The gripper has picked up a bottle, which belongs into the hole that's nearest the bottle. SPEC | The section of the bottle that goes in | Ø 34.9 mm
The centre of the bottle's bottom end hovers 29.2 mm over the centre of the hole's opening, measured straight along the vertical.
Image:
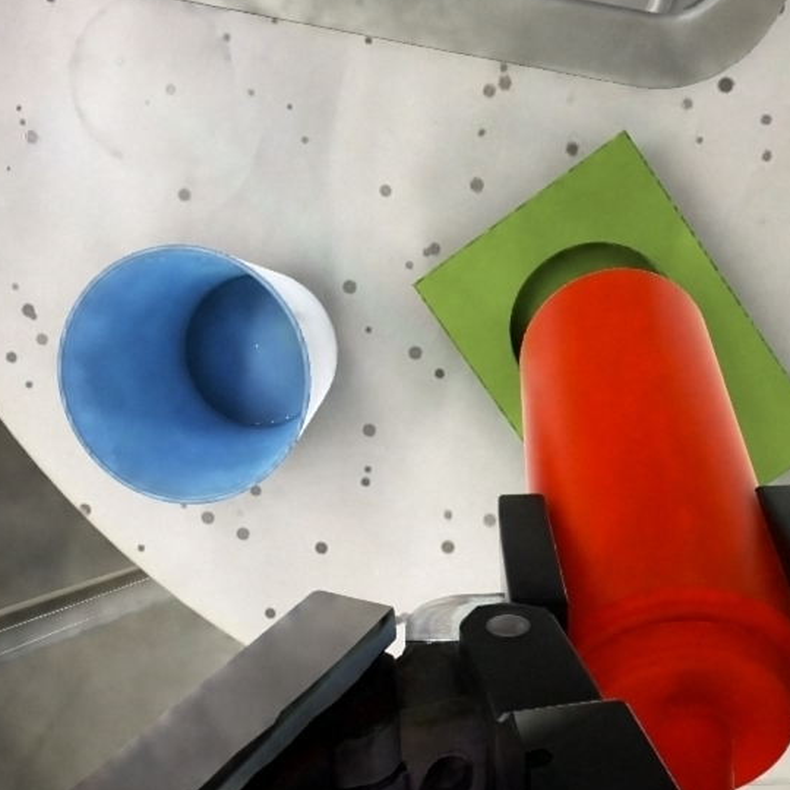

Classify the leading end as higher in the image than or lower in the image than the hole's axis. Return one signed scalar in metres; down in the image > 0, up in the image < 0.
+0.0024
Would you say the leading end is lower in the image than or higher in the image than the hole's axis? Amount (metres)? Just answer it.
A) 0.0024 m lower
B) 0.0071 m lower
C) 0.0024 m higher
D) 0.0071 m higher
A
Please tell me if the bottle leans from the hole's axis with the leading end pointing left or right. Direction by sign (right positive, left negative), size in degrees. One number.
-5.9
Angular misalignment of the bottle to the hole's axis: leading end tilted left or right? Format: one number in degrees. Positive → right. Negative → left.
-5.9
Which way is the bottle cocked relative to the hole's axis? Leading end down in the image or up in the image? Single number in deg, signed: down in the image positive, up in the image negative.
-23.2
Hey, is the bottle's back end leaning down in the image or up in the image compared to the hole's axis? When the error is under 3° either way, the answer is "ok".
Down
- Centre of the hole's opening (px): [595, 329]
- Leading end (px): [612, 351]
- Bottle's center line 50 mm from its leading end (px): [663, 508]
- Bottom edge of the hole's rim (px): [592, 415]
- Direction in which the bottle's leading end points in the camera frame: [-0.02, -0.57, 0.82]
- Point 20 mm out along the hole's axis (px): [600, 335]
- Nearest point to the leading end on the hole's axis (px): [603, 338]
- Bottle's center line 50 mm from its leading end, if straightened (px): [636, 378]
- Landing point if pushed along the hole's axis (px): [602, 341]
